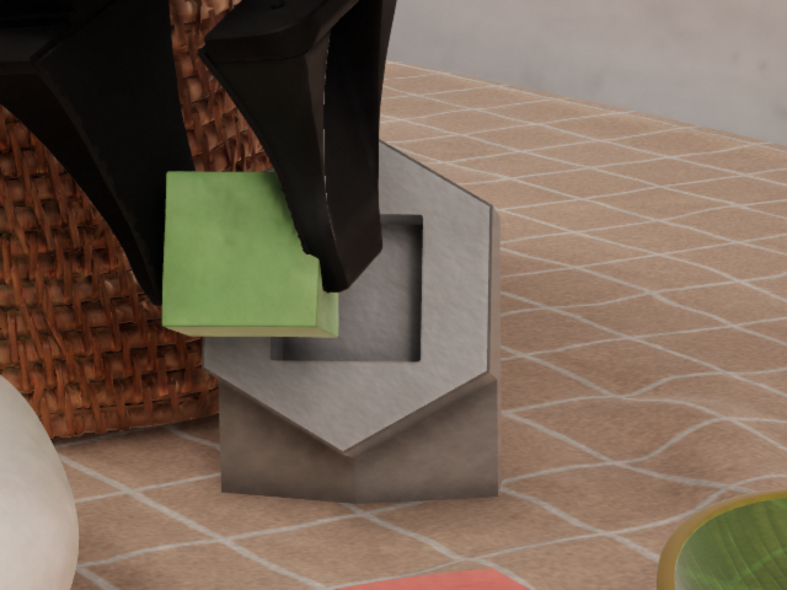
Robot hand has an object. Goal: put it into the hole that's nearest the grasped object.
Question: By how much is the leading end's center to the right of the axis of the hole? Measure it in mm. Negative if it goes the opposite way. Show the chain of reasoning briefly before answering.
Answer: Leading end at [264, 263], hole at [346, 287]
Gap along the axis ≈ 40.0 mm
Pushed straight in, it lands at [290, 281]
Its miss has a component of 55.7 px to the left
Scale that way ≈ 4.1 px/mm
Offset = 55.7 / 4.1 = 13.6 mm
Final answer: -13.6
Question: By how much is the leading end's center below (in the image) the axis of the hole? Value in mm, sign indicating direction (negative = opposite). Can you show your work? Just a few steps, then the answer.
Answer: Leading end at [264, 263], hole at [346, 287]
Gap along the axis ≈ 40.0 mm
Pushed straight in, it lands at [290, 281]
Its miss has a component of 6.1 px toward the top of the picture
Scale that way ≈ 4.11 px/mm
Offset = 6.1 / 4.11 = 1.5 mm
Final answer: -1.5
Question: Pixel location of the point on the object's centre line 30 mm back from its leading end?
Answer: [243, 249]
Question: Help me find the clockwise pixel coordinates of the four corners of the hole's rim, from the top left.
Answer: [273, 213], [423, 214], [420, 362], [269, 360]
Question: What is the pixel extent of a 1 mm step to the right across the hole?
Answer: 4.1
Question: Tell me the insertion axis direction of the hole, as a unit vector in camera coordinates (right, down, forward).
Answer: [0.11, 0.10, 0.99]
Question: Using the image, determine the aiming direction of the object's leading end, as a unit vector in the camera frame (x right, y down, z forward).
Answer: [0.11, 0.09, 0.99]
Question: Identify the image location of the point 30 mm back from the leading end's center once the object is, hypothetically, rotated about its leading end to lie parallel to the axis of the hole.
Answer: [243, 248]
